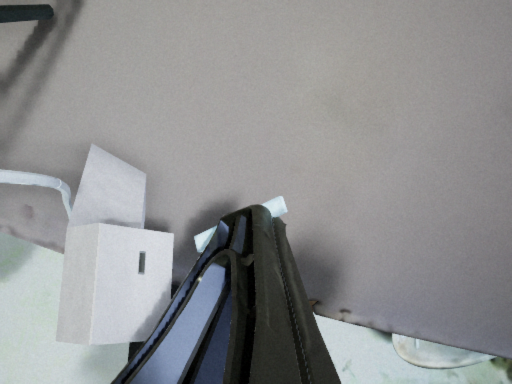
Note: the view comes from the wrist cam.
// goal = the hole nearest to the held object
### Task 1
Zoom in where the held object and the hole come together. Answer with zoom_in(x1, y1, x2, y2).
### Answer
zoom_in(130, 190, 250, 310)
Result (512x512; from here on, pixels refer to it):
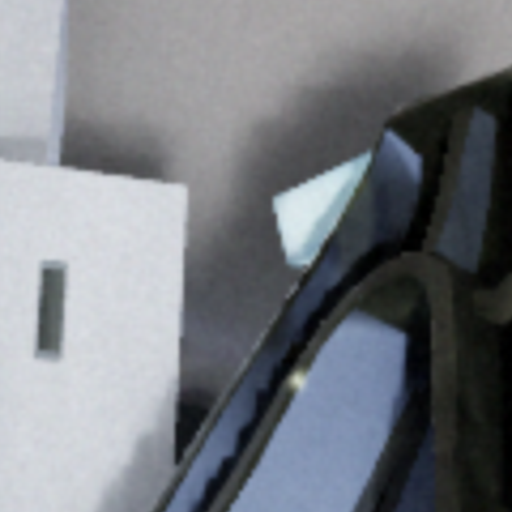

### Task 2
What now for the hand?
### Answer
Swing the held object's rear end 14.7° toward the bottom of the picture, pivoting on its leading end. Turn it 4.0° clockwise, as seen from its rear end. Move the held object 3.8 mm toward the bottom of the picture and 8.3 mm nearer to the camera. Then slide it straight in.

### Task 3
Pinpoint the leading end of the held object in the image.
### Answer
(285, 233)

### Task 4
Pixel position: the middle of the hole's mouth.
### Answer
(51, 310)

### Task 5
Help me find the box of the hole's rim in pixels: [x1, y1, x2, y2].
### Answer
[37, 268, 65, 352]

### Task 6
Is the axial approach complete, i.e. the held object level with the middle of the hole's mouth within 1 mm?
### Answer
No

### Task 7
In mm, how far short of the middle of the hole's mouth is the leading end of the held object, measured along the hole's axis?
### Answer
14.0 mm

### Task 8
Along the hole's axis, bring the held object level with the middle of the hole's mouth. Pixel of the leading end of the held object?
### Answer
(146, 246)

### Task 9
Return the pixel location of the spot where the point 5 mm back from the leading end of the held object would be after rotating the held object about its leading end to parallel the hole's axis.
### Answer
(340, 227)
